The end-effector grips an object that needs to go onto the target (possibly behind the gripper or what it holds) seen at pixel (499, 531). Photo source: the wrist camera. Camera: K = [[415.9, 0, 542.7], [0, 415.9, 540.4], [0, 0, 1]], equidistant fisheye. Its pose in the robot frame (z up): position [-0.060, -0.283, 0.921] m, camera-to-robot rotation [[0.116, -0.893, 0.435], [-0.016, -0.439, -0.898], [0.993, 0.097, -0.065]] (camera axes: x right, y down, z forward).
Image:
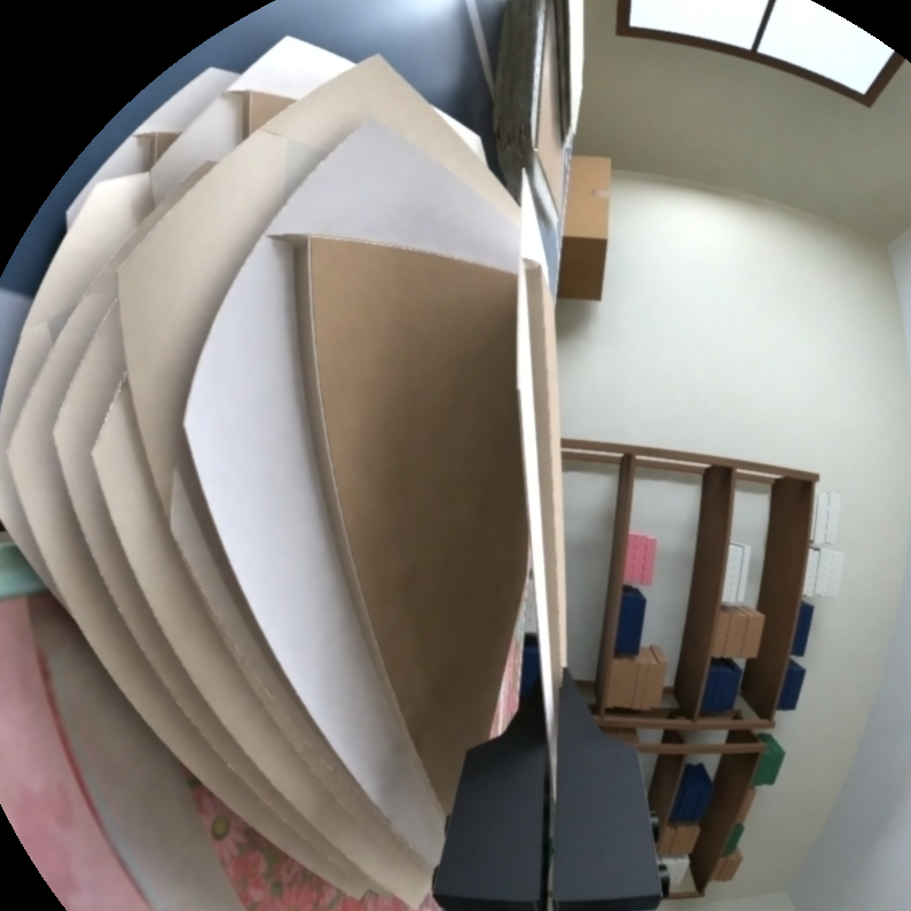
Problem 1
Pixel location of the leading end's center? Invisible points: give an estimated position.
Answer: (555, 531)

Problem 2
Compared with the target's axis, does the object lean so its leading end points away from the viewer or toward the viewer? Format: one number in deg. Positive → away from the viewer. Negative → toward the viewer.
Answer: -1

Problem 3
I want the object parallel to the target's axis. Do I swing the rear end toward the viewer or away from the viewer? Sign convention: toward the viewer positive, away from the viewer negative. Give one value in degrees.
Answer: 1

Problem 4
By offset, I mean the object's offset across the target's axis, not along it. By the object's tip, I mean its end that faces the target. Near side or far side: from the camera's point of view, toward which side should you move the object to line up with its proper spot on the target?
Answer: Near side

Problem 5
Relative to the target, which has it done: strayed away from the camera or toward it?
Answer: away

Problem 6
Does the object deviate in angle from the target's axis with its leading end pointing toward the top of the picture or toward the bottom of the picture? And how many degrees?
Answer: 7 deg down

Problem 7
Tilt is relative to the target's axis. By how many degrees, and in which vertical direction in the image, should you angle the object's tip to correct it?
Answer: 7° up

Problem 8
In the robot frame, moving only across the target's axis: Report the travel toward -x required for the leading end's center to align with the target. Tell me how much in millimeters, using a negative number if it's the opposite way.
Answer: 8.9

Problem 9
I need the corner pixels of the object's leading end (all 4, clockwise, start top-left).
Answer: (488, 66), (547, 273), (561, 584), (560, 890)

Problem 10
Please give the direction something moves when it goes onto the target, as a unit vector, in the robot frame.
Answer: [0.00, 0.00, -1.00]

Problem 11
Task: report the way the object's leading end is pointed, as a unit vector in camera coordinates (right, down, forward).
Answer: [-1.00, 0.03, 0.06]

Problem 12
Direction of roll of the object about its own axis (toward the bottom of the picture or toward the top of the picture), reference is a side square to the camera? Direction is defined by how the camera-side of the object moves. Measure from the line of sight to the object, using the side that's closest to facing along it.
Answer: down

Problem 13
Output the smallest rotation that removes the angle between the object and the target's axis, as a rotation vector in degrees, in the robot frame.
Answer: [3, -7, 0]

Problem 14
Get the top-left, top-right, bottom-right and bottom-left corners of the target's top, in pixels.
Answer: (309, 228), (539, 279), (527, 573), (466, 854)

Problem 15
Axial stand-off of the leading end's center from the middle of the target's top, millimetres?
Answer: 19.4 mm

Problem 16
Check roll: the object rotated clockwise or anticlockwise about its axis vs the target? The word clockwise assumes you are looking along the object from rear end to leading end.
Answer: clockwise

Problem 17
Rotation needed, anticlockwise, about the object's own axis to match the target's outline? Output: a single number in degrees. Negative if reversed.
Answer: 2

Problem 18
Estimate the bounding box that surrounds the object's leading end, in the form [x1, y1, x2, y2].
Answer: [488, 66, 561, 890]

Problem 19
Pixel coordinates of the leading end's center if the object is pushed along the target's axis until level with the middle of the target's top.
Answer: (506, 527)

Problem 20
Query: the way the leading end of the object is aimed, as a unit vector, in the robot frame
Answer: [-0.12, -0.05, -0.99]

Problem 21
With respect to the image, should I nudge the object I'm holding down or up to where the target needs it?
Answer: down

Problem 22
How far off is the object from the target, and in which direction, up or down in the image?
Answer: 1.8 mm up
